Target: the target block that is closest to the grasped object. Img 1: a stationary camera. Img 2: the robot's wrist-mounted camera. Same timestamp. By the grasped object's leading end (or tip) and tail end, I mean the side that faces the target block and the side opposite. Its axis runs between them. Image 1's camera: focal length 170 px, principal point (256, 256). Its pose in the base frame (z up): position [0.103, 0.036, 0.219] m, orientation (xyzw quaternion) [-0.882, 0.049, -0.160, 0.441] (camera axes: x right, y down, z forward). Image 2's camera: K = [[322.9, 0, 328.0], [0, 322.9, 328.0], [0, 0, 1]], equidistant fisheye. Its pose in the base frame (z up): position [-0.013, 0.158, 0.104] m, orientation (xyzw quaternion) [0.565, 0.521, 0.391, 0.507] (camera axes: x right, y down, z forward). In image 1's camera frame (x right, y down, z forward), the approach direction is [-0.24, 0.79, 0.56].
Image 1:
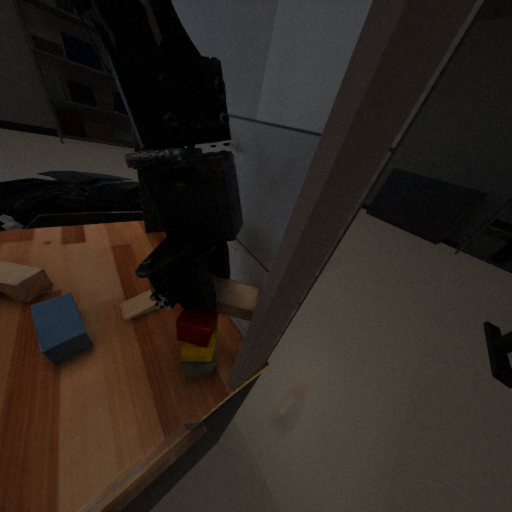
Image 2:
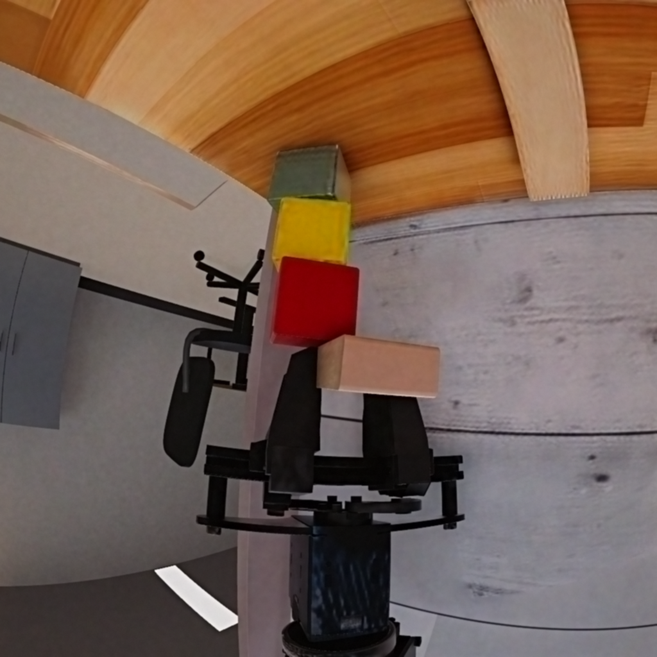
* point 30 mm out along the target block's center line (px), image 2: (301, 420)
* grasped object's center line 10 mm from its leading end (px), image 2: (345, 378)
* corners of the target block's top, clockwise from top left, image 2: (272, 333), (355, 343), (336, 351), (268, 343)
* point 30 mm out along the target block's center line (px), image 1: (202, 287)
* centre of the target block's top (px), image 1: (200, 311)
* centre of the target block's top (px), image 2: (308, 343)
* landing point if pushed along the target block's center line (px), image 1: (207, 297)
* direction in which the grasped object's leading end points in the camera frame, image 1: [-0.24, 0.78, 0.57]

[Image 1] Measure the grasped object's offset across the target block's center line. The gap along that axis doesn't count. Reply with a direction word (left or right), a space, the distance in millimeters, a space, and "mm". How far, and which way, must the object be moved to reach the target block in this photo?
left 5.0 mm

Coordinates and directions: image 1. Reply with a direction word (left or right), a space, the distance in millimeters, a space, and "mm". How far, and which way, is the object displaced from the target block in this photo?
right 5.0 mm
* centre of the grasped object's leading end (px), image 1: (207, 295)
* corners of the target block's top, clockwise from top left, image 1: (192, 294), (221, 302), (210, 331), (175, 321)

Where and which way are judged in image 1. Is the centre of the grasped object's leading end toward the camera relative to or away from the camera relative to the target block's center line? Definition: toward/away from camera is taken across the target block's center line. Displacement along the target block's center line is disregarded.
away
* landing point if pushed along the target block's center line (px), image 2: (348, 348)
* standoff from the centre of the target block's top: 2.1 mm

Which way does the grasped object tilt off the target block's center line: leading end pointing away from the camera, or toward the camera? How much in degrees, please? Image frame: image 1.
away, 1°
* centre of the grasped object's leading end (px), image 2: (347, 353)
